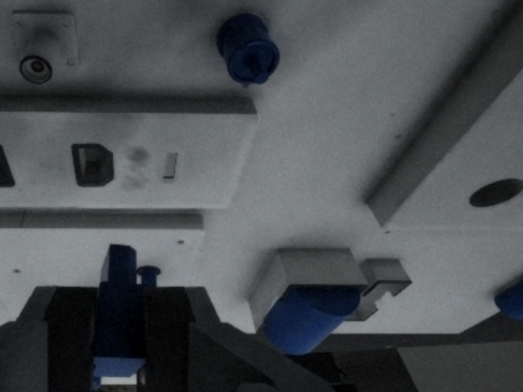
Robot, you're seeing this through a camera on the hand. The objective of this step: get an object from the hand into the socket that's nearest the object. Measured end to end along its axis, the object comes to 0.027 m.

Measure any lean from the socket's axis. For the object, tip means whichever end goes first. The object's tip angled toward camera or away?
toward

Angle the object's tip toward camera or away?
away

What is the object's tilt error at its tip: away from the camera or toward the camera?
The tip is off by 3° toward the camera.

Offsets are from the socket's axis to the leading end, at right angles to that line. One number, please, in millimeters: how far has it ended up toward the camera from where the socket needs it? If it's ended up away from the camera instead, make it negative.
-1.1 mm

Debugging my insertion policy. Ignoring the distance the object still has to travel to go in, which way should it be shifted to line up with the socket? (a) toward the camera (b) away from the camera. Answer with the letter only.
a

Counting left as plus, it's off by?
-10.4 mm
